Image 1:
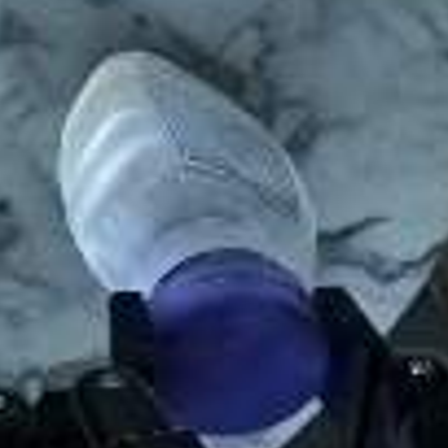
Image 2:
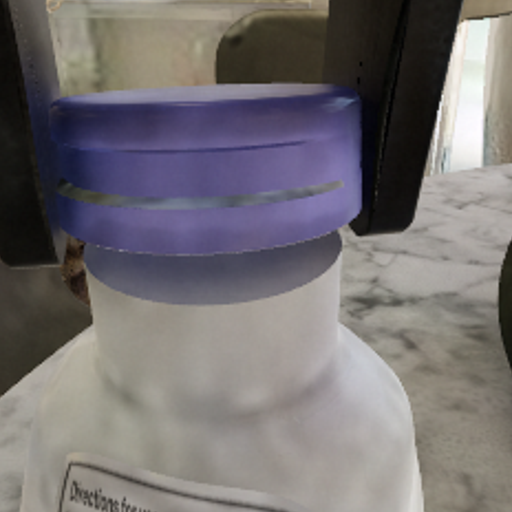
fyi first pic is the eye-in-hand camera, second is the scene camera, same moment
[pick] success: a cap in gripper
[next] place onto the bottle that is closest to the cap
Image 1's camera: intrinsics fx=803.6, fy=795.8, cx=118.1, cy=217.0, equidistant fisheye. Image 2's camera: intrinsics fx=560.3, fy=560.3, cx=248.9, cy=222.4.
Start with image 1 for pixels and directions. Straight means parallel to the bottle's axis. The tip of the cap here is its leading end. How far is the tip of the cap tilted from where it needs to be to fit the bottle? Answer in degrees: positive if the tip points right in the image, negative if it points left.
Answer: +3°
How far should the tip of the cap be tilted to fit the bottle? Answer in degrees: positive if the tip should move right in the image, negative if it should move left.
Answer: -3°
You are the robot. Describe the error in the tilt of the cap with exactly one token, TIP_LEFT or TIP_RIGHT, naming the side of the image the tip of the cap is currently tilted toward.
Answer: TIP_RIGHT
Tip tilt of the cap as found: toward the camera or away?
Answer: As found, the tip is tilted 8° toward the camera.
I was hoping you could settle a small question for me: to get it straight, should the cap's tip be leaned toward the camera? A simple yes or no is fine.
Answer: No
